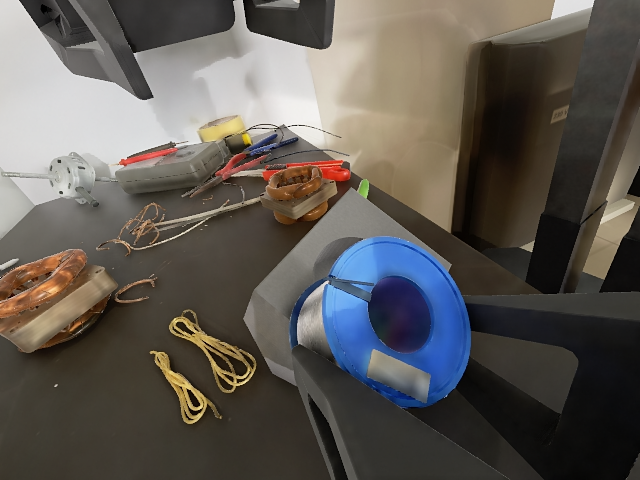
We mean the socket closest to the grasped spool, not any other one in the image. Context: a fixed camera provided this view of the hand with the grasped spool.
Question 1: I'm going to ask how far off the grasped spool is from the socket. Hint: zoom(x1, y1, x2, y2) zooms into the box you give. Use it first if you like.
zoom(160, 90, 550, 480)
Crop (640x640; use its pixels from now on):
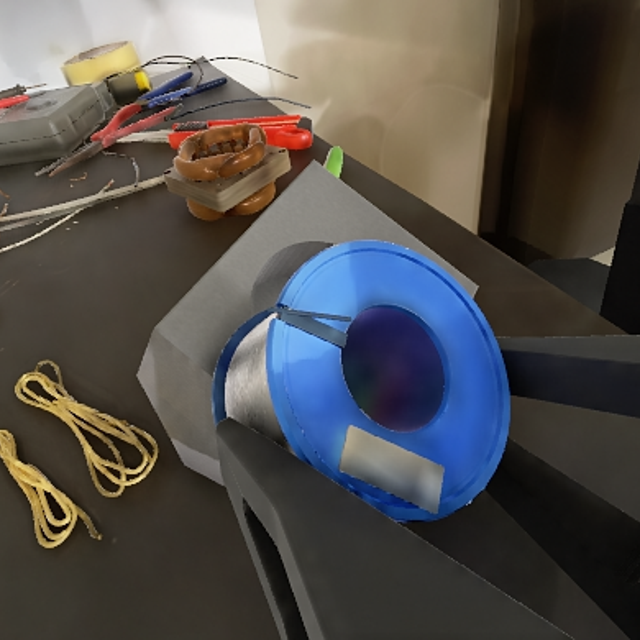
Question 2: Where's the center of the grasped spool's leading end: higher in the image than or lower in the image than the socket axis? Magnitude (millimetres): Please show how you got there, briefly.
Leading end at (303,397), socket at (332,316)
Gap along the axis ≈ 2.9 mm
Pushed straight in, it lands at (298,400)
Its miss has a component of 88.3 px toward the bottom of the picture
Scale that way ≈ 3.62 px/mm
Offset = 88.3 / 3.62 = 24.4 mm
Answer: Lower, 24.4 mm
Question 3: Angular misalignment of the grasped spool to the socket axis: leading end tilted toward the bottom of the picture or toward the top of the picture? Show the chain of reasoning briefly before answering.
Leading end at (303,397)
30 mm back along its center line: (365,376)
If it were straight, that would be at (359,362)
The difference has a component of 13.7 px toward the bottom of the picture
At about 5.0 px/mm, that's 13.7 / 5.0 = 2.7 mm
Its tail end leans asin(2.7 / 30) = 5° that way, so its leading end points toward the top of the picture
Answer: Up
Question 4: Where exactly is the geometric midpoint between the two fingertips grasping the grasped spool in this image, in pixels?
(314,395)
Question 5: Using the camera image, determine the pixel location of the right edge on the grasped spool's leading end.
(385,405)
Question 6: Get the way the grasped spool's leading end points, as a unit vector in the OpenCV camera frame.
[-0.34, 0.40, 0.85]
